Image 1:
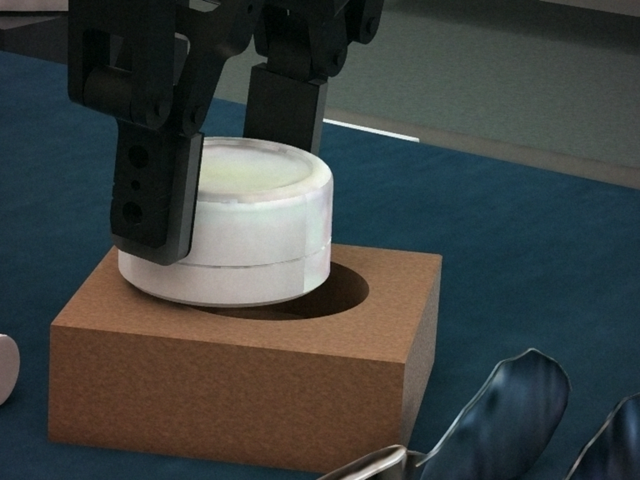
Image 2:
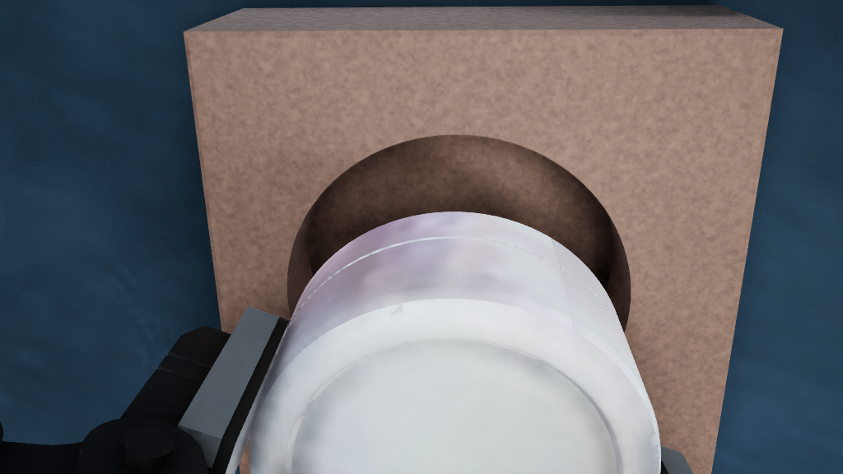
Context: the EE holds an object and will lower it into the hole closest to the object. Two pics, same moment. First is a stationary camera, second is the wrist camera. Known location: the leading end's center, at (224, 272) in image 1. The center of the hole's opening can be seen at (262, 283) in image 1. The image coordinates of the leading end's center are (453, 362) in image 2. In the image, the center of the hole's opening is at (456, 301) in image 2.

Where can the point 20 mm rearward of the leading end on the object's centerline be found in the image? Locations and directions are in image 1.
(225, 204)
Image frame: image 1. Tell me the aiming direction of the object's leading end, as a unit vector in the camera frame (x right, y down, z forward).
[-0.04, 0.94, 0.33]
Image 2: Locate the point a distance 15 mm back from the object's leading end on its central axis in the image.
(453, 413)
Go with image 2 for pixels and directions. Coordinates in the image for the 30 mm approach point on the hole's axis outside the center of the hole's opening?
(450, 399)
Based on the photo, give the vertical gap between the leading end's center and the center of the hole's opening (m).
0.0021
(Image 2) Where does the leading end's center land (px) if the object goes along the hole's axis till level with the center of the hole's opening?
(454, 356)
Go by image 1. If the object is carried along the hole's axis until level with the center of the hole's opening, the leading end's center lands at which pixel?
(223, 279)
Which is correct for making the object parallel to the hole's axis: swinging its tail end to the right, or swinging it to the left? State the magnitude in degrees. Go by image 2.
1° left
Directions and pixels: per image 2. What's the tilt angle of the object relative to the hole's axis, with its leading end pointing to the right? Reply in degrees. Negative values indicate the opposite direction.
-1
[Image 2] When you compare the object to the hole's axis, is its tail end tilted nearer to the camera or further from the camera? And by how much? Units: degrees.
1° further
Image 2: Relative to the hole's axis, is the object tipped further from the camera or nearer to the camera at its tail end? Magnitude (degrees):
1° further
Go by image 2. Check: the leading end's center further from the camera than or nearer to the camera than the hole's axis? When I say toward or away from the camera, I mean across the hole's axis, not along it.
further
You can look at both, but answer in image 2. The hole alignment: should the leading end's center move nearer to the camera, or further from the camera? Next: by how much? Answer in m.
0.0113 m nearer
